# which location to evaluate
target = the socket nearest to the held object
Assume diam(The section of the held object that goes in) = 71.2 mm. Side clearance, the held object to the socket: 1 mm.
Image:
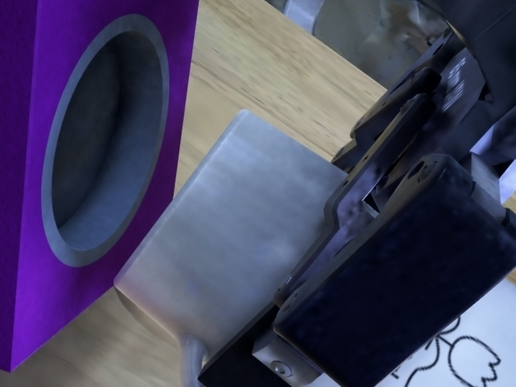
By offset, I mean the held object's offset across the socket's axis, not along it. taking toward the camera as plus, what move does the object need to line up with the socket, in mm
-2.0 mm
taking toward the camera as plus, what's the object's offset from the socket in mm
+2.0 mm
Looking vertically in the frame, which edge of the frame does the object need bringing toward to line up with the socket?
The top edge
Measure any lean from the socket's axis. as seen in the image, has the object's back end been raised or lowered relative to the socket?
it's been lowered.
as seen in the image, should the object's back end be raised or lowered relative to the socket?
it should be raised.
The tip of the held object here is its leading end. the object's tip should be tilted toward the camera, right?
no
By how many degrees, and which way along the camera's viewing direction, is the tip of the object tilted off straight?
19.0° toward the camera
